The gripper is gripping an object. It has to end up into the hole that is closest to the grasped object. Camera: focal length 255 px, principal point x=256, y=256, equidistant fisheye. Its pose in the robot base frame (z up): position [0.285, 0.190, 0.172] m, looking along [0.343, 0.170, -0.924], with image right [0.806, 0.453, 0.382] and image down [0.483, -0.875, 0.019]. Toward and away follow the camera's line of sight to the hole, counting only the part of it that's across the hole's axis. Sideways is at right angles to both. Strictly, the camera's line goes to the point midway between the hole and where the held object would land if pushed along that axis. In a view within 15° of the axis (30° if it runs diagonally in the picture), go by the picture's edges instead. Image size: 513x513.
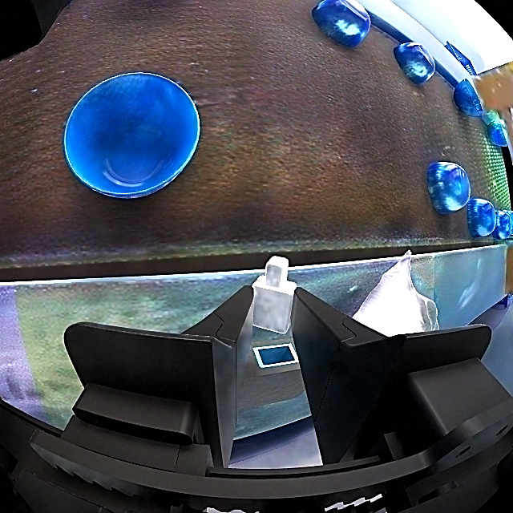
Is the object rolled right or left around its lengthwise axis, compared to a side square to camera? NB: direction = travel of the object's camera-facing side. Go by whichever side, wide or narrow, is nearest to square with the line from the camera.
Left
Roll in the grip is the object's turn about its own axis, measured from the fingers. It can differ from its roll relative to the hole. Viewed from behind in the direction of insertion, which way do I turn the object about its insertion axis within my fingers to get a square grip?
Anticlockwise
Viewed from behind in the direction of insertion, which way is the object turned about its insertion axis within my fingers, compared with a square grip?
Clockwise
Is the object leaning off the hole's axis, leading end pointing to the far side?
No
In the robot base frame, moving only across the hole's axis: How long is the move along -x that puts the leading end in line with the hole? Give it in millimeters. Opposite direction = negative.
-8.8
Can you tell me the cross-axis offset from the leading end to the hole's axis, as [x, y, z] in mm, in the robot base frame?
[8.8, 1.9, 3.2]
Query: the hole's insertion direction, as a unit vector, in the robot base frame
[0.37, -0.74, -0.56]
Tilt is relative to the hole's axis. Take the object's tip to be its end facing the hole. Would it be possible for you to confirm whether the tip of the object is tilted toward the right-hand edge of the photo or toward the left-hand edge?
It is tilted toward the right-hand edge.
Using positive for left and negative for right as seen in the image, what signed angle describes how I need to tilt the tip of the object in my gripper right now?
14.4°
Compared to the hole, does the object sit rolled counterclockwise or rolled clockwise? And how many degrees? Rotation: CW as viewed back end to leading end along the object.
41.0 deg clockwise
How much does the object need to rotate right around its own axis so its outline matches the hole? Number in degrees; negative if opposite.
41.0
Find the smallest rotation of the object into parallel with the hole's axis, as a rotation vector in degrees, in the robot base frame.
[9, 10, -7]
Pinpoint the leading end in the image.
x=270, y=324
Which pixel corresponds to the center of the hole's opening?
x=276, y=355
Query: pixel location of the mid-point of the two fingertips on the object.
x=268, y=297
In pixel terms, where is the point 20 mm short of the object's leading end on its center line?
x=274, y=287
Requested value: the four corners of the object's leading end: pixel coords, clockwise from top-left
x=257, y=314, x=291, y=323, x=285, y=335, x=249, y=325
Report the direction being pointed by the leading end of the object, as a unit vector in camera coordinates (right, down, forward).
[-0.05, 0.92, 0.39]
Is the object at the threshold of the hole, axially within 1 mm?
No
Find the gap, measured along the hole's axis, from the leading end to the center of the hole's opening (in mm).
21.0
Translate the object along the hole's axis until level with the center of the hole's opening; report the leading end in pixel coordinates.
x=258, y=350
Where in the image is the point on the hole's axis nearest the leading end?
x=290, y=329
